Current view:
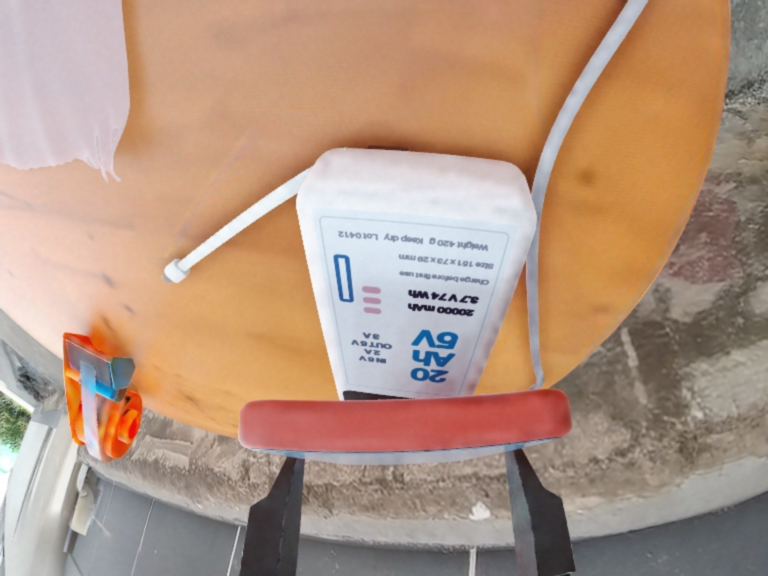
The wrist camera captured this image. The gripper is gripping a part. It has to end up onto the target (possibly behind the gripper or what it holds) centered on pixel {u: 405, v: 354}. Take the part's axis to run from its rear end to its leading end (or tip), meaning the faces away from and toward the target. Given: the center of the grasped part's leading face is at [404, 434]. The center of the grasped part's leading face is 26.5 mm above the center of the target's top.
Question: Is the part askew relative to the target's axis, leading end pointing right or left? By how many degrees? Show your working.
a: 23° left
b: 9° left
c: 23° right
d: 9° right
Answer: Leading end at [404, 434]
10 mm back along its center line: [404, 458]
If it were straight, that would be at [401, 457]
The difference has a component of 3.9 px right
At about 2.45 px/mm, that's 3.9 / 2.45 = 1.6 mm
Its rear end leans asin(1.6 / 10) = 9° that way, so its leading end points left
So: b
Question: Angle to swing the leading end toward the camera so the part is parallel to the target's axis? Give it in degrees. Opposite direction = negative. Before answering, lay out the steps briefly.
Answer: Leading end at [404, 434]
10 mm back along its center line: [404, 458]
If it were straight, that would be at [401, 457]
The difference has a component of 1.7 px away from the camera
At about 0.68 px/mm, that's 1.7 / 0.68 = 2.5 mm
Its rear end leans asin(2.5 / 10) = 14° that way, so its leading end points toward the camera
So: -14
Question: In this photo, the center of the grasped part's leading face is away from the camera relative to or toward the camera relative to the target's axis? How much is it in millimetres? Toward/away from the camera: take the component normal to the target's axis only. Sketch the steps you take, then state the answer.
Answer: Leading end at [404, 434], target at [405, 354]
Gap along the axis ≈ 26.5 mm
Pushed straight on, it lands at [411, 380]
Its miss has a component of 25.6 px away from the camera
Scale that way ≈ 1.17 px/mm
Offset = 25.6 / 1.17 = 21.9 mm
So: away, 21.9 mm
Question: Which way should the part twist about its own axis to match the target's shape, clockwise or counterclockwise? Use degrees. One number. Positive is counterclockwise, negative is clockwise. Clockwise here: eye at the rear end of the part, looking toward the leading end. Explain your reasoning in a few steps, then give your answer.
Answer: Across its leading end, its midline runs from [313, 435] to [494, 428]
Matched to the target, that would run from [312, 435] to [494, 429]
So it's rolled about 1° counterclockwise
So: -1
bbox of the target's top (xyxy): [296, 196, 535, 426]
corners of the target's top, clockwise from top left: [296, 196], [535, 218], [457, 426], [343, 413]
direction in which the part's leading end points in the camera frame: [-0.02, -0.88, 0.47]
